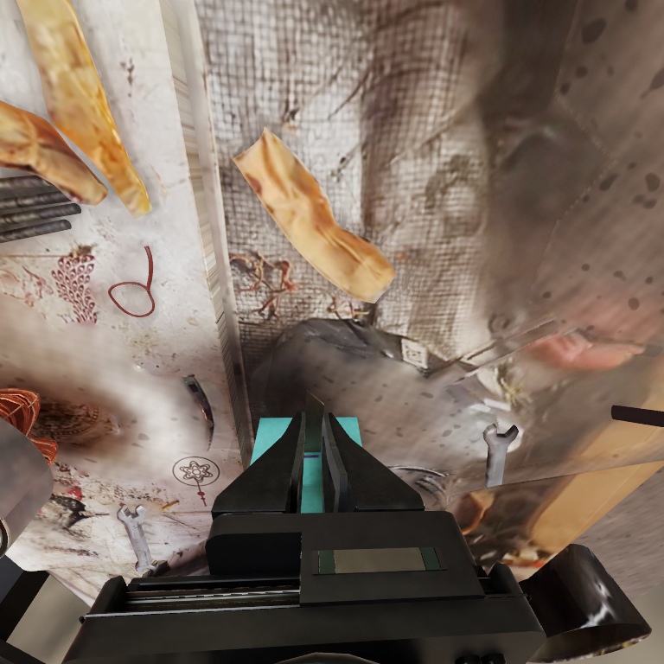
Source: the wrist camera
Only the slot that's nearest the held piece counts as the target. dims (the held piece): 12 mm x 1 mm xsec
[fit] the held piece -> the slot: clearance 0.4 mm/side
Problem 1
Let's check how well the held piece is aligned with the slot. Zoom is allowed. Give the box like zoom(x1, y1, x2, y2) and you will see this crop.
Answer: zoom(260, 380, 360, 480)
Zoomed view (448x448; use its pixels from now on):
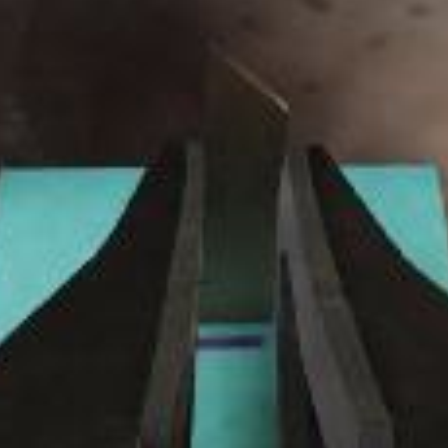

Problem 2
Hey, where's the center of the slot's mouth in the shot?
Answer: [216, 343]

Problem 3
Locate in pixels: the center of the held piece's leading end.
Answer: [229, 321]

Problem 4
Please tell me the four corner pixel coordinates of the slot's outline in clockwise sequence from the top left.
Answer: [171, 338], [261, 336], [261, 347], [171, 349]

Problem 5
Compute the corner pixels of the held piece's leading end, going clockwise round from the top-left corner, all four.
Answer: [187, 318], [270, 317], [271, 324], [187, 325]

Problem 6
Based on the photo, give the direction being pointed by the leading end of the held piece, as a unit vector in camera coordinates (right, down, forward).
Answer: [-0.07, 0.75, 0.66]

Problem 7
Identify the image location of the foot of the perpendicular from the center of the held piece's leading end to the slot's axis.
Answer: [216, 337]

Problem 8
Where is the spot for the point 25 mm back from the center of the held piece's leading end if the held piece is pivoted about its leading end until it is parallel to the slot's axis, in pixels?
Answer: [230, 200]

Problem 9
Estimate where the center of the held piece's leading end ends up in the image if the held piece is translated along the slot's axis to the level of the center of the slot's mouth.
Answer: [229, 327]

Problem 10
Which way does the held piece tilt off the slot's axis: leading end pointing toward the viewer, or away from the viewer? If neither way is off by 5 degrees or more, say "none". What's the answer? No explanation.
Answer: away

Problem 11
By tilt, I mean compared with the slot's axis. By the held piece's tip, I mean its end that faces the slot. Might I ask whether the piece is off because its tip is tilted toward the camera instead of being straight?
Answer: No

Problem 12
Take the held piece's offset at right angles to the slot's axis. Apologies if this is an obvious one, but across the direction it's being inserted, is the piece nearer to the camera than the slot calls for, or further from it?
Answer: further

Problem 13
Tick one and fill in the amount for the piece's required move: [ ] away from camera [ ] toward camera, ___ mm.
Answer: Toward camera, 2.5 mm

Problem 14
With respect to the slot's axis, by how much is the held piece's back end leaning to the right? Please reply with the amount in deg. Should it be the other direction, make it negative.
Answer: +1
